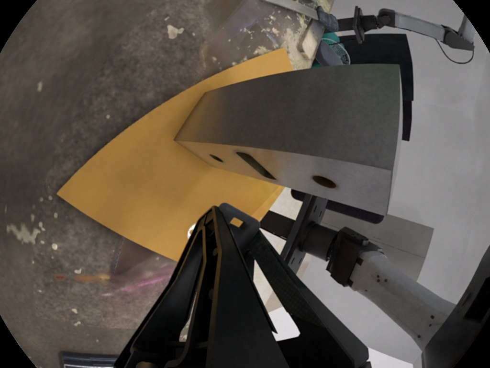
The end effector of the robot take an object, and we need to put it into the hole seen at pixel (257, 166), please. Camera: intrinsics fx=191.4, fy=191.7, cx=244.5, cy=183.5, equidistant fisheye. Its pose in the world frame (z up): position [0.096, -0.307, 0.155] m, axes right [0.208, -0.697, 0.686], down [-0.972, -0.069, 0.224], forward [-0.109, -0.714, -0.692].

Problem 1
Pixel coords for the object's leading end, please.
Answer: (244, 212)

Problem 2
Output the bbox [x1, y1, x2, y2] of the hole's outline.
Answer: [233, 151, 278, 180]

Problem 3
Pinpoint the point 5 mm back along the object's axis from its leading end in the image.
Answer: (237, 220)

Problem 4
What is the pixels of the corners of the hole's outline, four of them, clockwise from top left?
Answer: (233, 151), (248, 153), (278, 180), (264, 177)

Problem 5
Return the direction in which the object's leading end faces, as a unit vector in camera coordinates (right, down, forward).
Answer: [0.59, -0.80, -0.09]

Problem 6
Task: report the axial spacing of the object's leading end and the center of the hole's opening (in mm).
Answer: 27.5 mm

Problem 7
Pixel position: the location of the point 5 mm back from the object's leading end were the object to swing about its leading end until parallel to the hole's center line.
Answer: (239, 222)

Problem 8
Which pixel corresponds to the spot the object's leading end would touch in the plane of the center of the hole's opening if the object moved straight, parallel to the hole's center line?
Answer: (268, 162)

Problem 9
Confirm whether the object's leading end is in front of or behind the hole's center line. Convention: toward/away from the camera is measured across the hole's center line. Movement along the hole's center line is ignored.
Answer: in front

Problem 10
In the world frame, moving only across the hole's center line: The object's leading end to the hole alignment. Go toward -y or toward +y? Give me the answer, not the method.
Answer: -y

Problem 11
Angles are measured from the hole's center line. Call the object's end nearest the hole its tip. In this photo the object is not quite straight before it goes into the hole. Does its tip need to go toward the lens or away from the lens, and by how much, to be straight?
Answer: Away from the lens, 14°

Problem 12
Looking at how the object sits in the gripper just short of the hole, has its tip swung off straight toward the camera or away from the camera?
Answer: Its tip has swung 14° toward the camera.

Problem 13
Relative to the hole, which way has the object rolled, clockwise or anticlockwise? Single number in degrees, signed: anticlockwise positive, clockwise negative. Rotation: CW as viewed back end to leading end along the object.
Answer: 14

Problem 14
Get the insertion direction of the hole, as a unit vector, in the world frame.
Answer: [0.93, -0.36, 0.00]

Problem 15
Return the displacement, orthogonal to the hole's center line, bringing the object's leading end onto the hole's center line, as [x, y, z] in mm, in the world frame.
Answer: [-3.7, -9.5, -15.3]

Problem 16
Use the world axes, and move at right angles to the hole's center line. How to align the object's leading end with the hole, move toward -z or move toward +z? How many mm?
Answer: -z, 15.3 mm

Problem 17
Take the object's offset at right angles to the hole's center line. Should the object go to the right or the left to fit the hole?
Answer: It should go to the left.

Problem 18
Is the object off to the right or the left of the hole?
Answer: It's off to the right.

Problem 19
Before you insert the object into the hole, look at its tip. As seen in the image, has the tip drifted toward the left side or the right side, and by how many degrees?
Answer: The right side, 10 degrees
